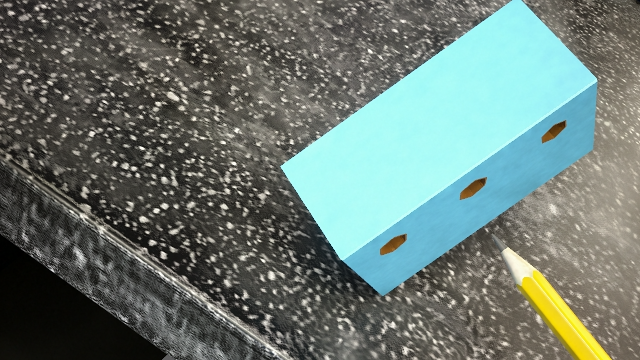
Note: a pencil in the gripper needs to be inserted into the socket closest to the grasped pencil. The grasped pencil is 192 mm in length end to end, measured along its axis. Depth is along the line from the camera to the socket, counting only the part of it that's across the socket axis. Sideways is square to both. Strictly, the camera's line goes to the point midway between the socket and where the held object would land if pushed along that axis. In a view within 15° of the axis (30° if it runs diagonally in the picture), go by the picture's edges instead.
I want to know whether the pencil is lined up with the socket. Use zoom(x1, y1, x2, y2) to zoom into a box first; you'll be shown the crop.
zoom(390, 150, 570, 330)
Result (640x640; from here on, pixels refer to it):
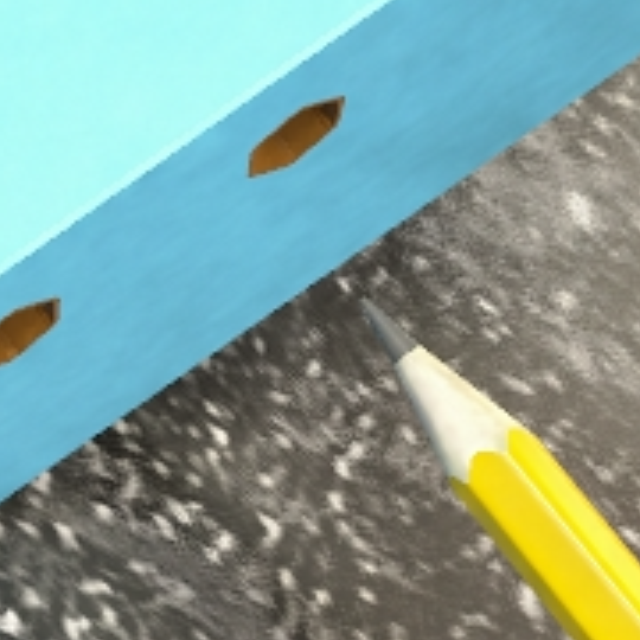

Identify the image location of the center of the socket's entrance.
(295, 137)

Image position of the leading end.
(361, 298)

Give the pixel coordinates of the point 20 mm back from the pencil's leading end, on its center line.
(532, 510)

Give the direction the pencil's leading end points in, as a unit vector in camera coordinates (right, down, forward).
[-0.55, -0.76, 0.34]

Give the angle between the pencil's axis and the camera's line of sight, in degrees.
80.8°

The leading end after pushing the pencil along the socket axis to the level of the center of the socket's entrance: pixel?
(259, 167)

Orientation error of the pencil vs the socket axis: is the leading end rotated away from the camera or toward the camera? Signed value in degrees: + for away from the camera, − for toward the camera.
-6.6

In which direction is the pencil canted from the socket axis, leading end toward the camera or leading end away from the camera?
toward

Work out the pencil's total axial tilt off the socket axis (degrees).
6.7°
